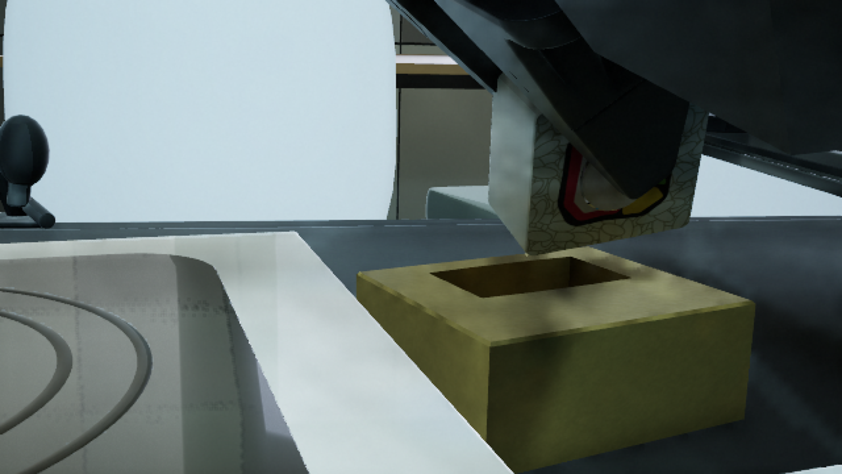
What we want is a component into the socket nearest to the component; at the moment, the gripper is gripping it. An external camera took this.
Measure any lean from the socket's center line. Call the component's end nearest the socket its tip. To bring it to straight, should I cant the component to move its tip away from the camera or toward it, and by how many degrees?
Tip toward the camera, 20.4°
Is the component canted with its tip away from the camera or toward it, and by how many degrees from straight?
Tip away from the camera, 20.4°
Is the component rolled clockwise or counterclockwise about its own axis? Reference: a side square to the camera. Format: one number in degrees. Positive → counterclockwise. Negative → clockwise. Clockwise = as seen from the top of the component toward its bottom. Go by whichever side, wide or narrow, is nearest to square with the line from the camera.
29.8
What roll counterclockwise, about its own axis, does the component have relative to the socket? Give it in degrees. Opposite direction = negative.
-10.1
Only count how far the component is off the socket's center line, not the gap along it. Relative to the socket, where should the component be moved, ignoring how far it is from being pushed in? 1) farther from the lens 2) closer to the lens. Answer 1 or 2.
2
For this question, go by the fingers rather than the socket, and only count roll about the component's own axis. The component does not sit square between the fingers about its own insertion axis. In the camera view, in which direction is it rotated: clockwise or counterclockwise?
Clockwise
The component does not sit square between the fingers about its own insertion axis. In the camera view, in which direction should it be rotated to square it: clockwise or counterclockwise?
Counterclockwise
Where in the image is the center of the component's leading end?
[586, 217]
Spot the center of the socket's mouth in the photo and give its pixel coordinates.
[530, 275]
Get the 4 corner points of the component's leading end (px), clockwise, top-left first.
[486, 207], [640, 180], [689, 227], [525, 258]
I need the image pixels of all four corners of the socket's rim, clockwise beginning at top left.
[427, 272], [569, 255], [634, 278], [483, 298]
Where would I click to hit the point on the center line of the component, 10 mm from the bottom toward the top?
[591, 174]
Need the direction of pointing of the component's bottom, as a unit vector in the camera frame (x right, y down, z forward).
[0.00, 0.84, 0.54]
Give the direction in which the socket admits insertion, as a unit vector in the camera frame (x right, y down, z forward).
[-0.02, 0.98, 0.21]
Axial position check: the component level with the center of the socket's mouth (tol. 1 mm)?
no
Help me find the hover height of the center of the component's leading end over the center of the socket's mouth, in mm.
12.4
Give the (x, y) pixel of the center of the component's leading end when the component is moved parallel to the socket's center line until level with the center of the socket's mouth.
[582, 275]
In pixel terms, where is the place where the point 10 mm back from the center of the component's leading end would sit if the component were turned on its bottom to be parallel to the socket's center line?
[589, 168]
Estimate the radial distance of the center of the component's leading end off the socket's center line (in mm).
11.1
